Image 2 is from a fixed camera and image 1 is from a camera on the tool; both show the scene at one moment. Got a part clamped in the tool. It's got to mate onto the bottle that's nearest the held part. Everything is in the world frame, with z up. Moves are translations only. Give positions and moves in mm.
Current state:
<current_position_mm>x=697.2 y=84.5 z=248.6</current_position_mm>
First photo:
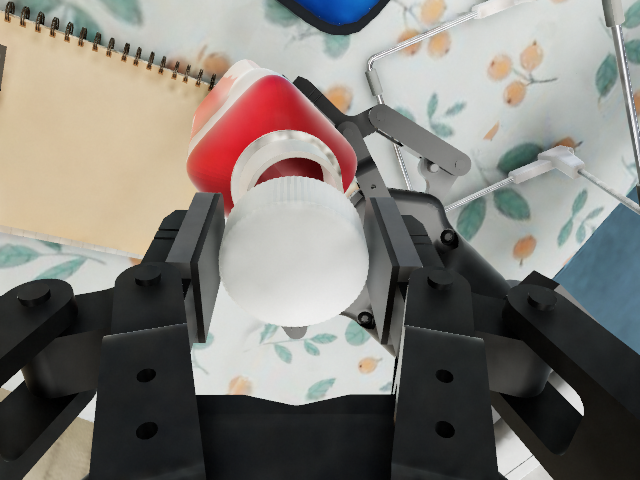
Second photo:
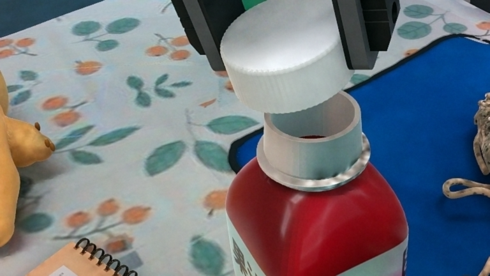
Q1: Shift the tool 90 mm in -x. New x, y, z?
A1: x=607.2 y=84.5 z=248.6
